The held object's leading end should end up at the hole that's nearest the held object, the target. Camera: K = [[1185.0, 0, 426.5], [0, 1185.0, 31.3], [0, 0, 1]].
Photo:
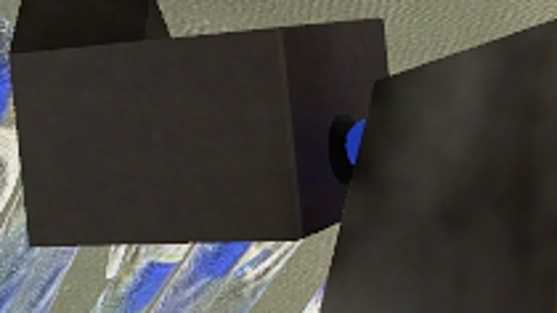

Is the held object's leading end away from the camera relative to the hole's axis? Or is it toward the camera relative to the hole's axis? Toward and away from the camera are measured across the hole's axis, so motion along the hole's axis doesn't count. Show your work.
Leading end at (357, 147), hole at (345, 148)
Gap along the axis ≈ 3.5 mm
Pushed straight in, it lands at (329, 148)
Its miss has a component of 16.0 px toward the camera
Scale that way ≈ 4.0 px/mm
Offset = 16.0 / 4.0 = 4.0 mm
Answer: toward

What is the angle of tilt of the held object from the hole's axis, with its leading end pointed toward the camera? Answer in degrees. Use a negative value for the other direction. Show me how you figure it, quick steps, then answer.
If it were straight, the held object would be seen about 64° from end-on
It's seen about 48° from end-on
Its back end leans 64 - 48 = 16° toward the camera, so its leading end points away from the camera
Answer: -16
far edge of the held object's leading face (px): (374, 145)
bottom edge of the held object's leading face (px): (359, 173)
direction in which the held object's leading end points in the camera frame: [-0.77, 0.16, 0.61]
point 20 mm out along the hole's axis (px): (508, 138)
